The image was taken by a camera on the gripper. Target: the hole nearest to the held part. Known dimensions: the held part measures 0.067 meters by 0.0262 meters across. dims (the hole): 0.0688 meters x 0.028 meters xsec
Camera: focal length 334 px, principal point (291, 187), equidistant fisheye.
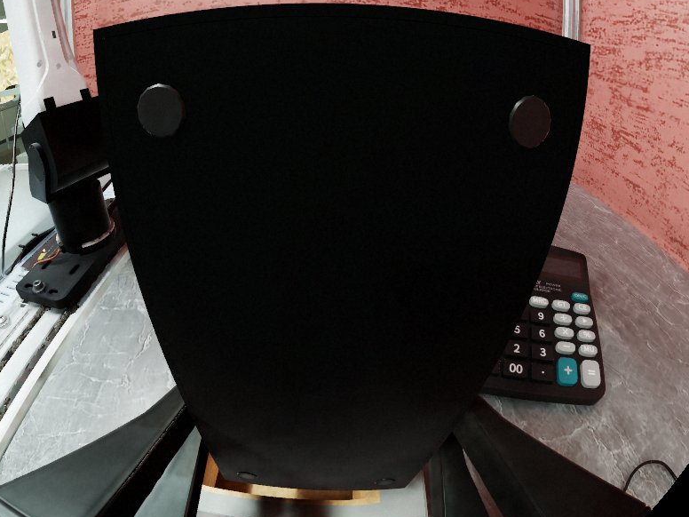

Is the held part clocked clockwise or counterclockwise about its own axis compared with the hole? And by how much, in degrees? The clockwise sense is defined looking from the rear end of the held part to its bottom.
0°
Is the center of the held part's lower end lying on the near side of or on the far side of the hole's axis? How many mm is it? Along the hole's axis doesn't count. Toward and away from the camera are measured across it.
near side, 0.5 mm
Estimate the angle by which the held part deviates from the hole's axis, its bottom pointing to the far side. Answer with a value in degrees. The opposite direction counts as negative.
-1
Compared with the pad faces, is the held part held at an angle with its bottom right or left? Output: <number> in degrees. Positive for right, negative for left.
-1
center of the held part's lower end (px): (316, 461)
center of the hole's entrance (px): (280, 467)
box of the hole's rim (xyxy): [191, 428, 365, 499]
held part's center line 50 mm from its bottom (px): (324, 401)
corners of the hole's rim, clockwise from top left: (207, 428), (364, 441), (365, 499), (191, 482)
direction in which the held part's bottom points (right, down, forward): [0.01, 0.92, 0.38]
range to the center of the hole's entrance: 15.3 cm
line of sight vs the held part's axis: 21°
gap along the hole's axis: 9.6 mm
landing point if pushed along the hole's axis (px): (315, 468)
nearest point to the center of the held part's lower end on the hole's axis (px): (279, 460)
